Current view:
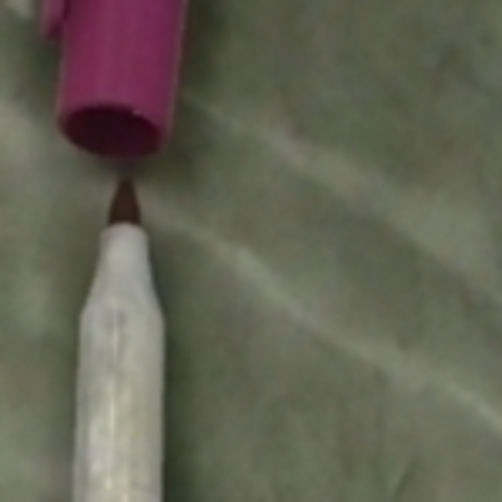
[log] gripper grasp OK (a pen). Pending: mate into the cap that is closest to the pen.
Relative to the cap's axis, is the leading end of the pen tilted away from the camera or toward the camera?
Away
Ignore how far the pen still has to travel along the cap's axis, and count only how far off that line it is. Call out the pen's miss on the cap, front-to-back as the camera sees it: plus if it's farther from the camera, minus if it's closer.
+1.6 mm
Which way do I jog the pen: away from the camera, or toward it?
toward
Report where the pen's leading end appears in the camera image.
(125, 179)
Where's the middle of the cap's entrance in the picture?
(112, 132)
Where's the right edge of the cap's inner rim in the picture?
(161, 139)
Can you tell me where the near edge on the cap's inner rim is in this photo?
(115, 106)
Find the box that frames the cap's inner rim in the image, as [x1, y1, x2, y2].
[64, 106, 160, 156]
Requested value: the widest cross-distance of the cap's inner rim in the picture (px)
98 px
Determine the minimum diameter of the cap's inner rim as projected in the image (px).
49 px
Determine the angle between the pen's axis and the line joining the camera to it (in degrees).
59°
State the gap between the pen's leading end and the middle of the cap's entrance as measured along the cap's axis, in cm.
0.34 cm
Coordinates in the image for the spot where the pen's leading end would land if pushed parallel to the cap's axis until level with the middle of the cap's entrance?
(129, 143)
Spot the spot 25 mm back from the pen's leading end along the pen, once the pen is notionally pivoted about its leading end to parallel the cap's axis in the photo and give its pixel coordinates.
(97, 444)
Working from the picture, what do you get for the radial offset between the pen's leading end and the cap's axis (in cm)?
0.23 cm
